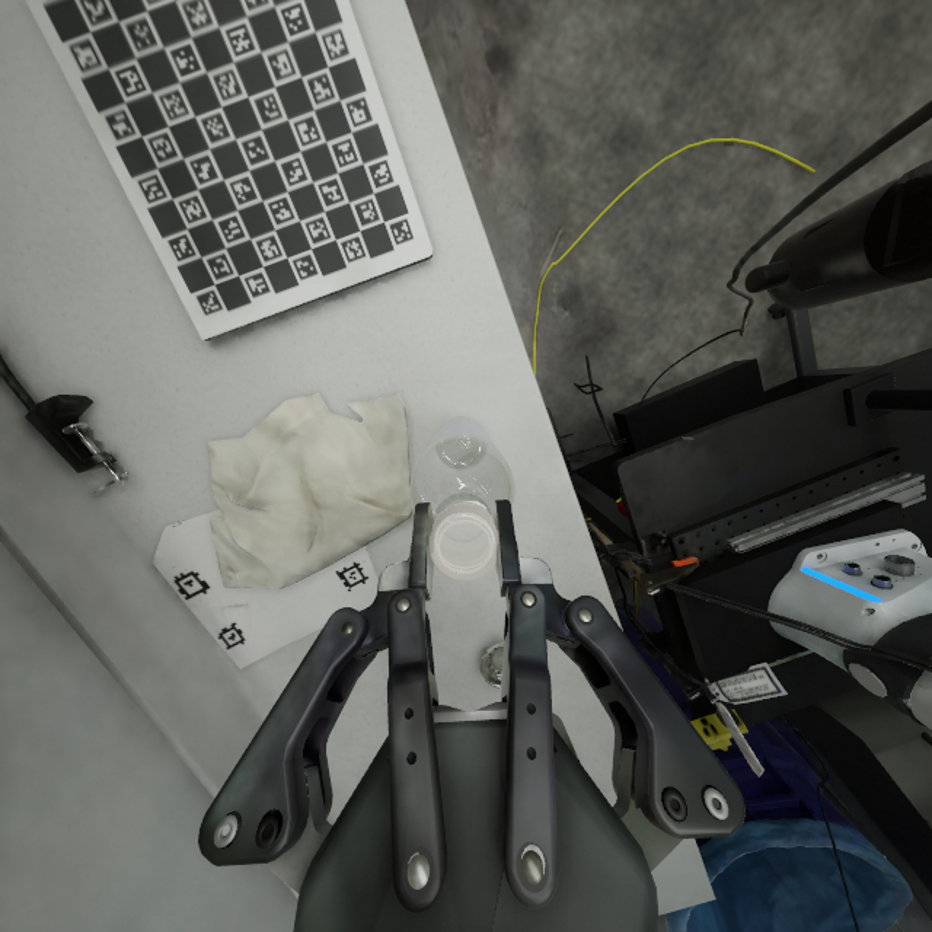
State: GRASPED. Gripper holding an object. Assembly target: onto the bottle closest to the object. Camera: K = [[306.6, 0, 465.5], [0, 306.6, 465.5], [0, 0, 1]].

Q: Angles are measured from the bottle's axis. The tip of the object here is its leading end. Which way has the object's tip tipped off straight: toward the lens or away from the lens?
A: Away from the lens, by 8°.

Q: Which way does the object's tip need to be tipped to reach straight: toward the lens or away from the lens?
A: Toward the lens, by 8°.
